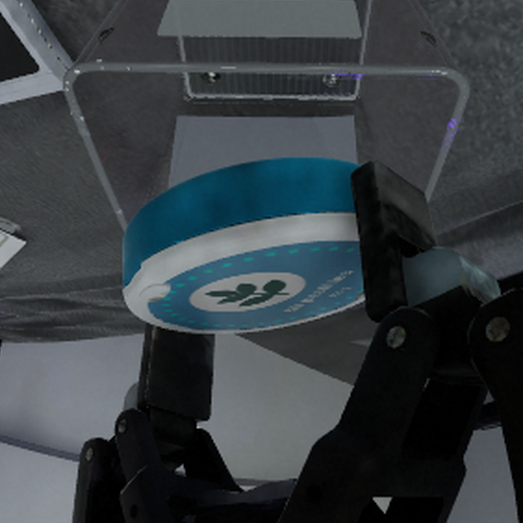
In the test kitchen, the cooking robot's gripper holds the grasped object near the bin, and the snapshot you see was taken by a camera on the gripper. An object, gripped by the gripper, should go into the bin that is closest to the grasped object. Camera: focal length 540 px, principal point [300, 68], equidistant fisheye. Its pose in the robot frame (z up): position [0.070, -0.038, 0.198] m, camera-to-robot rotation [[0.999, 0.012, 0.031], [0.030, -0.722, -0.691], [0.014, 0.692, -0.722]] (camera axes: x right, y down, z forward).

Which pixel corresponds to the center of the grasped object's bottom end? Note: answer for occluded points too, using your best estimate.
[261, 226]

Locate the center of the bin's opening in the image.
[266, 191]

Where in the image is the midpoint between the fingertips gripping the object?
[271, 231]

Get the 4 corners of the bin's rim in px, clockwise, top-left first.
[62, 71], [468, 76], [399, 260], [140, 257]

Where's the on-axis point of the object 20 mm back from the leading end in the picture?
[274, 292]

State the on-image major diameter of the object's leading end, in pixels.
267 px

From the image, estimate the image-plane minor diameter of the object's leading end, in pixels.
115 px

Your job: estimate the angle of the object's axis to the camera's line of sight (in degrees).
65.2°

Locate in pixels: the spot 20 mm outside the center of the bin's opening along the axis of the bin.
[264, 252]

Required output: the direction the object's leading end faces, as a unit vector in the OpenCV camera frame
[-0.21, -0.73, 0.65]

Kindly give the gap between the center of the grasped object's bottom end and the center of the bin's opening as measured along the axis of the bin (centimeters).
1.21 cm

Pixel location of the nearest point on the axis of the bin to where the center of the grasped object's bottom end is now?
[265, 227]

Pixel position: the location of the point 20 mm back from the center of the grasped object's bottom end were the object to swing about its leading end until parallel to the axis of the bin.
[259, 292]

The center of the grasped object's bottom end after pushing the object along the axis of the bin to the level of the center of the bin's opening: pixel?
[262, 190]

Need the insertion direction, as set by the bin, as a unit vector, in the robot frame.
[0.00, 0.00, -1.00]

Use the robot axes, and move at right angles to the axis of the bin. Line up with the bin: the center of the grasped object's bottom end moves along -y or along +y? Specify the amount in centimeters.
-y, 0.05 cm

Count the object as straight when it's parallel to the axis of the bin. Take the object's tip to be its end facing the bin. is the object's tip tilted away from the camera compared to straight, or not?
no

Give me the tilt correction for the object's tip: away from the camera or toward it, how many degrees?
Away from the camera, 4.1°

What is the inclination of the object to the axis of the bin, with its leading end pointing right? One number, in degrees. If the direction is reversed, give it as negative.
-11.5

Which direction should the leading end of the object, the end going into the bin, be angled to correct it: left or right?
right

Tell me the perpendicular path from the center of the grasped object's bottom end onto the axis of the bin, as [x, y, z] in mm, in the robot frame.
[1.0, -0.5, 0.0]

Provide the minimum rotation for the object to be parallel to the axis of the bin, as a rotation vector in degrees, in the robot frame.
[-4, -11, 0]
